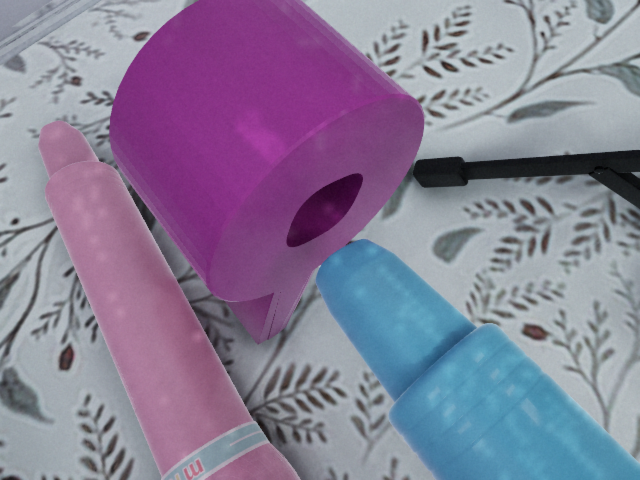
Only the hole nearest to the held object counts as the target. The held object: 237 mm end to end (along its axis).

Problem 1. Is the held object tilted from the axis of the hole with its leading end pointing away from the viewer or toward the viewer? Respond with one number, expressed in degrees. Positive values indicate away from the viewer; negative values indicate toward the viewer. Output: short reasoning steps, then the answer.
If it were straight, the held object would be seen about 74° from end-on
It's seen about 70° from end-on
Its rear end leans 74 - 70 = 4° toward the viewer, so its leading end points away from the viewer
Final answer: 4
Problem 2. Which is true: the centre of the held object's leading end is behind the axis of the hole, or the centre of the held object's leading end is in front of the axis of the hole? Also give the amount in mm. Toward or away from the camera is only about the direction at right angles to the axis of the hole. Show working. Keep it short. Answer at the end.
Leading end at [340, 260], hole at [325, 211]
Gap along the axis ≈ 15.2 mm
Pushed straight in, it lands at [304, 219]
Its miss has a component of 8.2 px toward the viewer
Scale that way ≈ 1.37 px/mm
Offset = 8.2 / 1.37 = 6.0 mm
Final answer: In front, 6.0 mm
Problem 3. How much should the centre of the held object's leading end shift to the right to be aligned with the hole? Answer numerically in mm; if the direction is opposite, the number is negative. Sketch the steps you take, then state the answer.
Leading end at [340, 260], hole at [325, 211]
Gap along the axis ≈ 15.2 mm
Pushed straight in, it lands at [304, 219]
Its miss has a component of 21.0 px to the left
Scale that way ≈ 3.65 px/mm
Offset = 21.0 / 3.65 = 5.8 mm
Final answer: 5.8
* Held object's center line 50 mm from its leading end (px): [487, 422]
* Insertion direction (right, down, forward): [-0.63, -0.70, 0.33]
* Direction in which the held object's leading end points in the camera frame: [-0.61, -0.68, 0.41]
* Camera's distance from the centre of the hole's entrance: 13.1 cm
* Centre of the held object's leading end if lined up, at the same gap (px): [360, 250]
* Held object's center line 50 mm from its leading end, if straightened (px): [485, 421]
